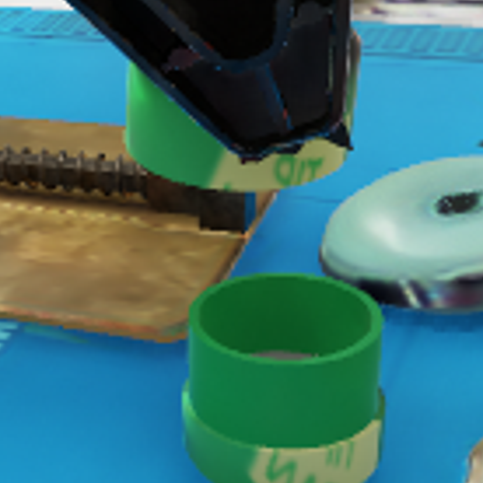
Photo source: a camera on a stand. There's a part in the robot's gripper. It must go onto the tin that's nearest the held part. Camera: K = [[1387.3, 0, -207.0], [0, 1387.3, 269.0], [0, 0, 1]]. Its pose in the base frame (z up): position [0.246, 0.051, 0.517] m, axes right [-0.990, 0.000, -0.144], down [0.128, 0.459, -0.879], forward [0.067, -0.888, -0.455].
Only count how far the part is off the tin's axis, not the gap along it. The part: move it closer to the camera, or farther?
Closer

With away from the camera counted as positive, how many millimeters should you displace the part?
-6.0 mm

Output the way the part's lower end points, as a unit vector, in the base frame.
[0.06, -0.05, -1.00]

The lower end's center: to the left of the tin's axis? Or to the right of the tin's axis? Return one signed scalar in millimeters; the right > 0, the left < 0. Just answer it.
-6.7

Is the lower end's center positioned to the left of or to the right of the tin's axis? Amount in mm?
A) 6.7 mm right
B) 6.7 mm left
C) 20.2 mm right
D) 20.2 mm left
B

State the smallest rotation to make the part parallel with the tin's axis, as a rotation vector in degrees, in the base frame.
[3, 3, 0]

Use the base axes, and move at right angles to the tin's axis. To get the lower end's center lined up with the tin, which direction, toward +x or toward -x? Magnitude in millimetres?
-x, 4.7 mm

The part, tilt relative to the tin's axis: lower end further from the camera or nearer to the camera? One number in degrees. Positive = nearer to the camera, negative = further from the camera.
-2
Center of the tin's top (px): (283, 315)
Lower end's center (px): (235, 142)
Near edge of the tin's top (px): (284, 365)
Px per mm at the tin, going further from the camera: 3.5
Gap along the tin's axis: 24.3 mm
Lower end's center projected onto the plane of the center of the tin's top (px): (235, 294)
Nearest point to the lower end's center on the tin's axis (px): (286, 159)
